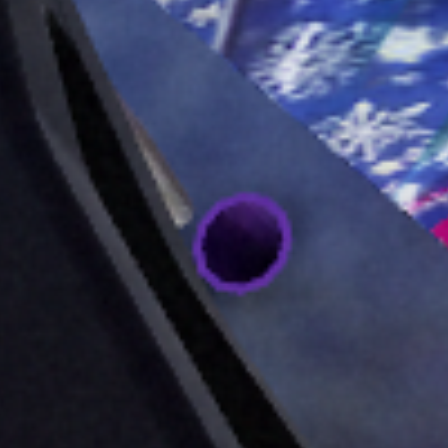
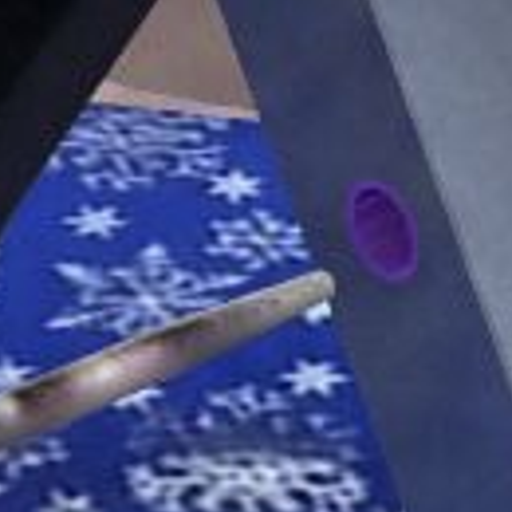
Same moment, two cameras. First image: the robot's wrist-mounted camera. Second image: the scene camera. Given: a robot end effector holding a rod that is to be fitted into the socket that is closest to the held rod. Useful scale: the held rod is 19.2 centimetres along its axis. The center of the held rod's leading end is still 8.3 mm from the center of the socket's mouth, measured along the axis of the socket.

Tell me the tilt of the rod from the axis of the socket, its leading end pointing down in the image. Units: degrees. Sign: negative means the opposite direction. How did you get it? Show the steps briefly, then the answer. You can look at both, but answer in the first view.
Leading end at (183, 215)
10 mm back along its center line: (148, 172)
If it were straight, that would be at (142, 178)
The difference has a component of 4.8 px up in the image
At about 10.64 px/mm, that's 4.8 / 10.64 = 0.5 mm
Its rear end leans asin(0.5 / 10) = 3° that way, so its leading end points down in the image
So: 3
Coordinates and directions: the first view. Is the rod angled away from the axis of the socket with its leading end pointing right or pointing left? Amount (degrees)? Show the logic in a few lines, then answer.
Leading end at (183, 215)
10 mm back along its center line: (148, 172)
If it were straight, that would be at (142, 178)
The difference has a component of 5.2 px right
At about 10.64 px/mm, that's 5.2 / 10.64 = 0.5 mm
Its rear end leans asin(0.5 / 10) = 3° that way, so its leading end points left
So: left, 3 degrees
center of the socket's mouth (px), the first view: (242, 242)
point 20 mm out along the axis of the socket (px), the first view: (165, 169)
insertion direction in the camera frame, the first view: [0.36, 0.45, 0.82]
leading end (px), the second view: (331, 281)
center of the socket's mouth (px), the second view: (382, 230)
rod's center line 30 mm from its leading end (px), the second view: (49, 402)
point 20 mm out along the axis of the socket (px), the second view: (208, 306)
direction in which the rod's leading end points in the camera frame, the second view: [0.79, -0.32, 0.52]
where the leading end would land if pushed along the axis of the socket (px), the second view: (402, 250)
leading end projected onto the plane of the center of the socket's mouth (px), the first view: (214, 243)
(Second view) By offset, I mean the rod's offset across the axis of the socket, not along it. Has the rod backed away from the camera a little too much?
No
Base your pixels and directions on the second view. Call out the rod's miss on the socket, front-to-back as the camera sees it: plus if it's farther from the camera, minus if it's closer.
-1.6 mm
